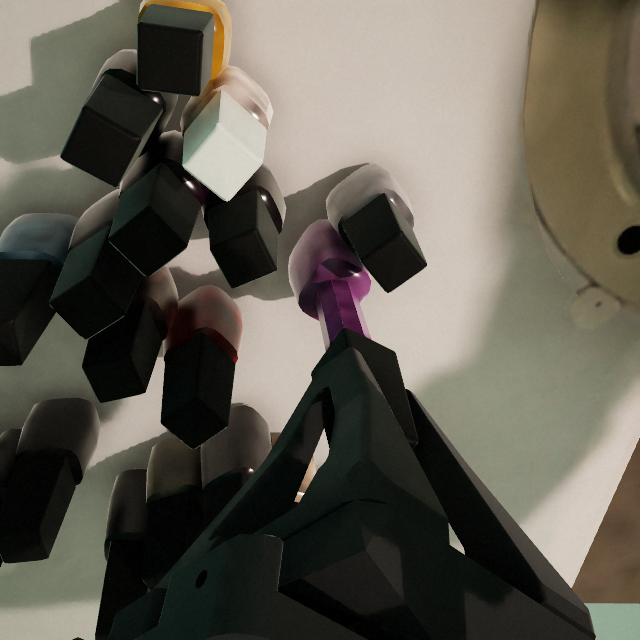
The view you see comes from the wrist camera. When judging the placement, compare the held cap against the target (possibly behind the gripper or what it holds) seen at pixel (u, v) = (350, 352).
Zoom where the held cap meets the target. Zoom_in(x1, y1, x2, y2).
zoom_in(260, 280, 400, 420)
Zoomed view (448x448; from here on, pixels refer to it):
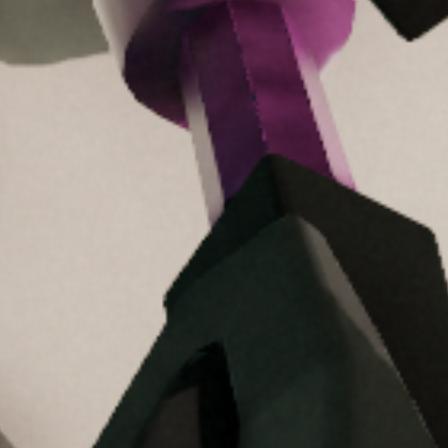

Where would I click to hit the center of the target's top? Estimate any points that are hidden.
x=288, y=231

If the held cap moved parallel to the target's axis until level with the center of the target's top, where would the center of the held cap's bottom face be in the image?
x=285, y=219

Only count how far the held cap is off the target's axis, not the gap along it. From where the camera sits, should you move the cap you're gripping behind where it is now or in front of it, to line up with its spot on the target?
Behind

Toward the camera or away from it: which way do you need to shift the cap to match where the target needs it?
Away

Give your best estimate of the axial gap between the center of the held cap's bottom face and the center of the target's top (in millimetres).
9 mm

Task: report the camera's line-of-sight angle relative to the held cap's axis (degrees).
35°

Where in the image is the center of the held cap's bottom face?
x=298, y=268

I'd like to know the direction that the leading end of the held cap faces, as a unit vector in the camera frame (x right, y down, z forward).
[-0.10, -0.50, 0.86]

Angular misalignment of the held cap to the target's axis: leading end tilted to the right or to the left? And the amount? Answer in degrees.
0°

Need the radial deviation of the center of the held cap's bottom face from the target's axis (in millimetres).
2 mm
